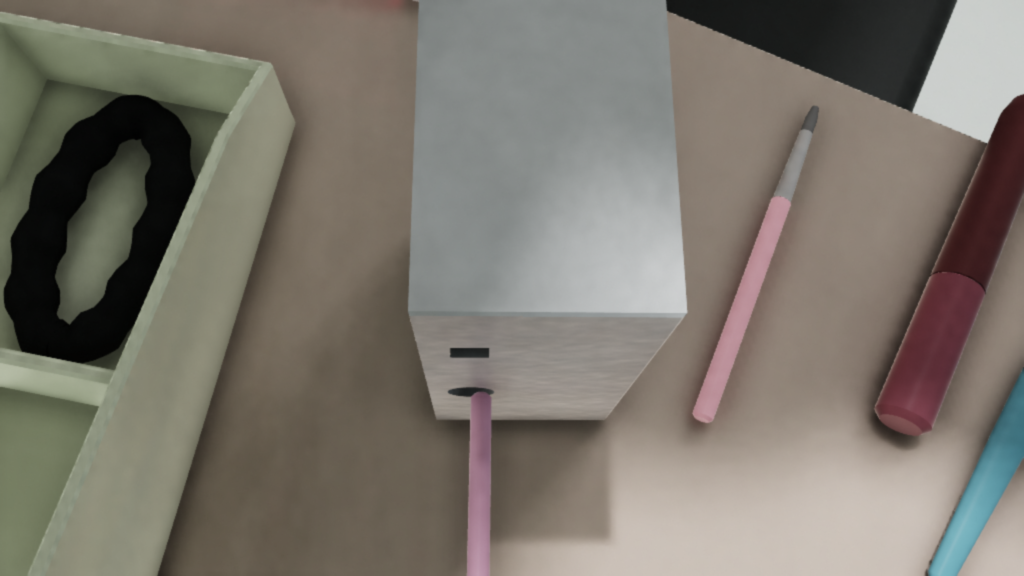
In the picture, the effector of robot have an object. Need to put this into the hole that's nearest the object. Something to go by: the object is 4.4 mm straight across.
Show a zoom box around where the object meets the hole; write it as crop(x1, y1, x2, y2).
crop(360, 320, 580, 540)
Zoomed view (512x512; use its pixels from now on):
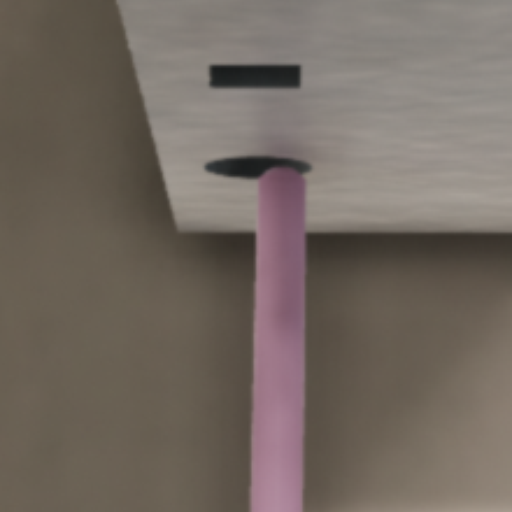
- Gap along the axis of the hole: 1.3 mm
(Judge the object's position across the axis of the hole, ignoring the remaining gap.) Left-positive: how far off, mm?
-2.2 mm
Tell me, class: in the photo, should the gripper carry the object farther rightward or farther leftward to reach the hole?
It should carry it farther leftward.
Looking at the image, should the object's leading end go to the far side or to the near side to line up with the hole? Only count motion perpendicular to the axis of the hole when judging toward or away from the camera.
Far side
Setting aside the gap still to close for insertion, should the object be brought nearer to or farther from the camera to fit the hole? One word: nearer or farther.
farther
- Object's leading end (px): [282, 172]
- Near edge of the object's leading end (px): [282, 163]
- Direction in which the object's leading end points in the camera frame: [0.00, -0.88, 0.48]
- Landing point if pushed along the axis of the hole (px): [282, 158]
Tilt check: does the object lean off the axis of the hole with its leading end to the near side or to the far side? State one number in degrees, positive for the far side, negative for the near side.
10
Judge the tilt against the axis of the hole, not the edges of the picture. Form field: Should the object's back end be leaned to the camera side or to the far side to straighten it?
The back end should be leaned 10° to the far side.
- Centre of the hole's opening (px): [258, 167]
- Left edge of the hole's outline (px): [203, 167]
